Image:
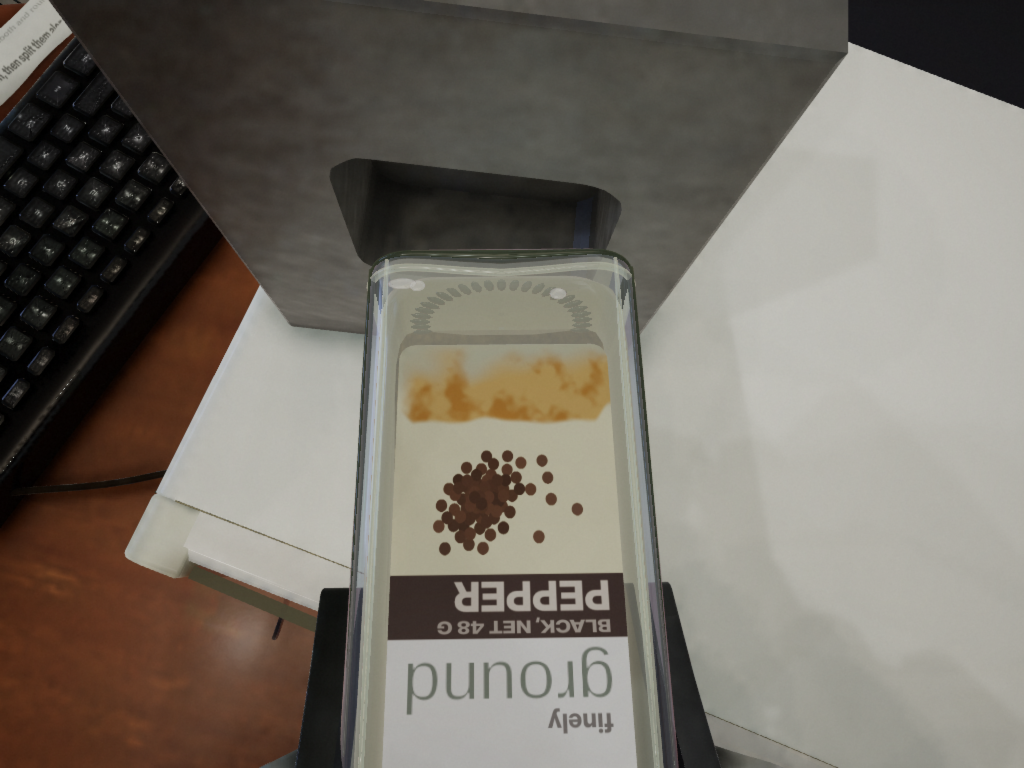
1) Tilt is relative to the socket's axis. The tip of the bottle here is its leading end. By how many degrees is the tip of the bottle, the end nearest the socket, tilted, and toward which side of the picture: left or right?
6° to the left
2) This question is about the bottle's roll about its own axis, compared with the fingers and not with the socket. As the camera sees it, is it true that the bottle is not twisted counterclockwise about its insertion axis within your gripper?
No
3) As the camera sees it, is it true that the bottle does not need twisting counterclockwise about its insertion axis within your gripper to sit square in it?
Yes
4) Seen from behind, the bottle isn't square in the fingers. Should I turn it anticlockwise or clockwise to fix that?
clockwise
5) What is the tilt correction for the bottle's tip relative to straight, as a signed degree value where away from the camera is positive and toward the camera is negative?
-10°
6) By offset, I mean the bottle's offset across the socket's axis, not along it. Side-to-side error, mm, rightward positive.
6 mm
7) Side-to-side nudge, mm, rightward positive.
-6 mm
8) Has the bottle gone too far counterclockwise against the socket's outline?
Yes
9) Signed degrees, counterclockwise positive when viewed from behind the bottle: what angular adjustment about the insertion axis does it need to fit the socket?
-3
